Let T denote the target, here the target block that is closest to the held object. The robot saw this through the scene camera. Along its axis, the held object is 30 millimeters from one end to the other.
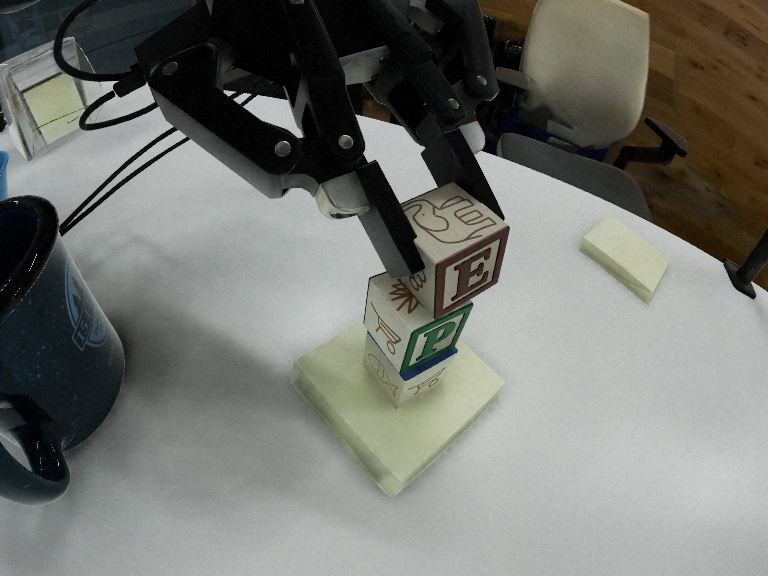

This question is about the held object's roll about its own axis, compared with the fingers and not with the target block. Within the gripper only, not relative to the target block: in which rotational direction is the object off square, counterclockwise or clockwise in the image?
Clockwise
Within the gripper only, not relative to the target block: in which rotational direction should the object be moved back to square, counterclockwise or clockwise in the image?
Counterclockwise
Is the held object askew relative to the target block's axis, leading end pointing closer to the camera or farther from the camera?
farther
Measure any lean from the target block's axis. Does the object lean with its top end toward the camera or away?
toward
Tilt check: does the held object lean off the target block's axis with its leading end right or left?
right
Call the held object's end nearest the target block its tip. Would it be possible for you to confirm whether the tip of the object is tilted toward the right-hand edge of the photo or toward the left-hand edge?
It is tilted toward the right-hand edge.
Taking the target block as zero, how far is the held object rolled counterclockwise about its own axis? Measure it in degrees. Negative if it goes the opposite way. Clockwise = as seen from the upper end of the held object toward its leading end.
-1.5
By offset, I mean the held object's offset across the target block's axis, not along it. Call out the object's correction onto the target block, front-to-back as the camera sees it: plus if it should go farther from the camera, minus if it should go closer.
-6.3 mm
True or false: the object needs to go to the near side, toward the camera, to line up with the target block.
True
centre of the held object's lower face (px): (443, 275)
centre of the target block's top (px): (422, 290)
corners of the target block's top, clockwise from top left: (368, 277), (429, 255), (475, 303), (412, 333)
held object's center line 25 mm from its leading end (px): (446, 227)
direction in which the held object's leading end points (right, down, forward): [0.09, 0.61, 0.79]
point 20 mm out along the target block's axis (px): (432, 250)
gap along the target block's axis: 4.8 mm
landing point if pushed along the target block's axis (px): (441, 283)
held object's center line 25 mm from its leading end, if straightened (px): (460, 223)
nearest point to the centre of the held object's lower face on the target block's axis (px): (424, 281)
